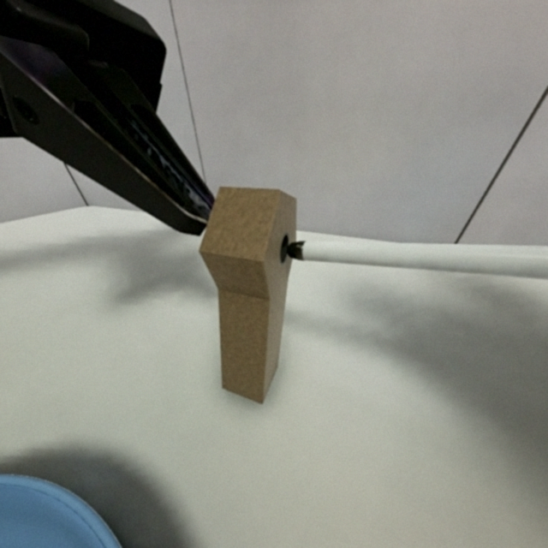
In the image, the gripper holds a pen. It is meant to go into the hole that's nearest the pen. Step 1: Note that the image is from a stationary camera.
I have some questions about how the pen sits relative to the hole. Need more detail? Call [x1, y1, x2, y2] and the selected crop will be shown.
[250, 210, 350, 310]
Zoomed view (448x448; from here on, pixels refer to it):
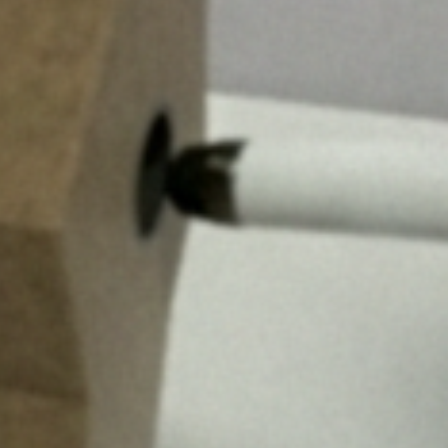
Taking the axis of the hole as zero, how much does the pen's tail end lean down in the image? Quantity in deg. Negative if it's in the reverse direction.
-4.6
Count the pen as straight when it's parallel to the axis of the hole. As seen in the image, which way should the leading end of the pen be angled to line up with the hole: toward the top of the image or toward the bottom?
top
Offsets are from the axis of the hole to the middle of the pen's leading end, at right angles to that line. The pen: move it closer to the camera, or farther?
Closer
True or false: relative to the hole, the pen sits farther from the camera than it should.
True
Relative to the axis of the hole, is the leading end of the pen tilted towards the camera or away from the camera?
Away
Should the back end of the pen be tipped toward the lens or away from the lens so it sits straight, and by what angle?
Away from the lens, 13.3°
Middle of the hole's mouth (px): (154, 175)
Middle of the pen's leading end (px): (168, 180)
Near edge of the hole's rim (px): (138, 173)
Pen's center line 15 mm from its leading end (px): (311, 187)
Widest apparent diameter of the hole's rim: 129 px
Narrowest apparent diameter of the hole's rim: 32 px
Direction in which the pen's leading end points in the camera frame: [-0.86, -0.11, 0.50]
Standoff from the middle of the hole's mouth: 0 mm
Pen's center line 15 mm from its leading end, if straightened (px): (315, 201)
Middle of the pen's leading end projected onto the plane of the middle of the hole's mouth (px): (164, 180)
